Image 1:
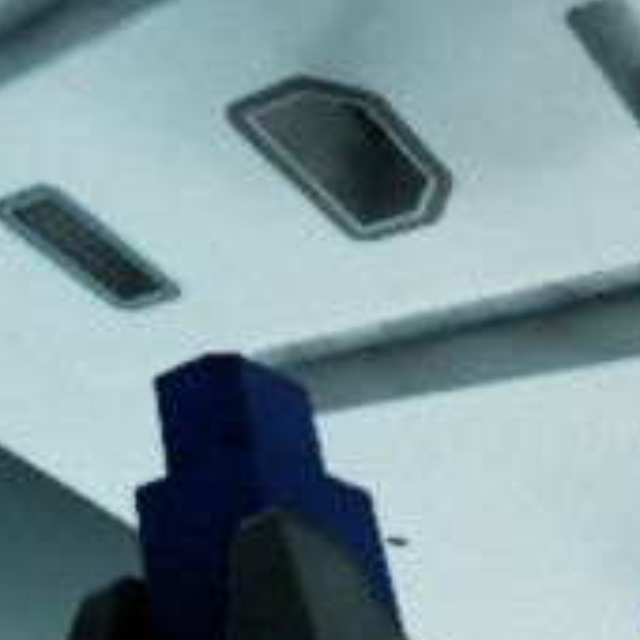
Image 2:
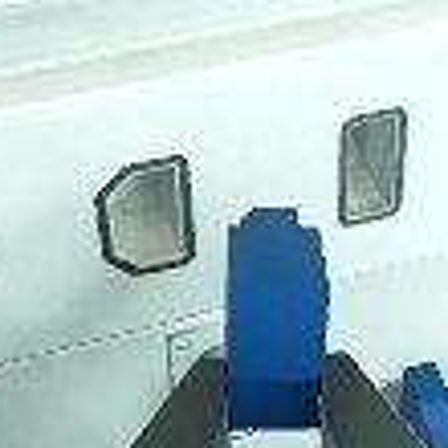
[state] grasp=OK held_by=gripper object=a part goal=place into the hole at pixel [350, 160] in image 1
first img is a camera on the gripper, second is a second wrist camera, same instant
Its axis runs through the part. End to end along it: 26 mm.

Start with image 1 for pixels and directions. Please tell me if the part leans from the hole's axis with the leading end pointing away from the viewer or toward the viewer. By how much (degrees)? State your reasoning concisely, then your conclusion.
If it were straight, the part would be seen about 63° from end-on
It's seen about 66° from end-on
Its rear end leans 66 - 63 = 3° away from the viewer, so its leading end points toward the viewer
=> Toward, 3 degrees
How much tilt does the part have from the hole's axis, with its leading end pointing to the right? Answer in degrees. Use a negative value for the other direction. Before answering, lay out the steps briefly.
Leading end at [238, 386]
10 mm back along its center line: [257, 487]
If it were straight, that would be at [216, 484]
The difference has a component of 41.1 px to the right
At about 11.23 px/mm, that's 41.1 / 11.23 = 3.7 mm
Its rear end leans asin(3.7 / 10) = 22° that way, so its leading end points to the left
=> -22
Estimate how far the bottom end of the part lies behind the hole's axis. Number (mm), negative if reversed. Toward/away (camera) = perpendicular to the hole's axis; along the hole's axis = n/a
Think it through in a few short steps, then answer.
Image 1: leading end at [238, 386], hole at [350, 160]
Image 2: leading end at [266, 258], hole at [146, 220]
Let g be the gap along the axis, d the offset away from image 1's camera, and s the offset to the right in image 1
s ≈ -5.9 mm
In image 1 it looks 22.8 mm out along the axis: 0.77 g + 0.64 d + 0.02 s = 22.8
In image 2 it looks 11.0 mm out along the axis: 0.69 g - 0.43 d - 0.59 s = 11.0
Solving: g = 19.0 mm, d = 13.0 mm
=> 13.0
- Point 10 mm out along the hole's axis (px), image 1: [334, 245]
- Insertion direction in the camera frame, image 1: [0.22, -0.78, 0.58]
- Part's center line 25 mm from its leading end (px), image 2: [276, 355]
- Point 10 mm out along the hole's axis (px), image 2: [162, 264]
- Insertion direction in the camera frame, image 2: [-0.34, -0.63, 0.70]
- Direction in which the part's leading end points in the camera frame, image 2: [-0.10, -0.43, 0.90]
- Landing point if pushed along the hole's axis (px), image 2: [228, 175]
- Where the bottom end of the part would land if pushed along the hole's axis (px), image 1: [275, 226]
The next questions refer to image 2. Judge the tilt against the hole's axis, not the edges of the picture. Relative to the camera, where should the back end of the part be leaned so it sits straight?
Away from the camera
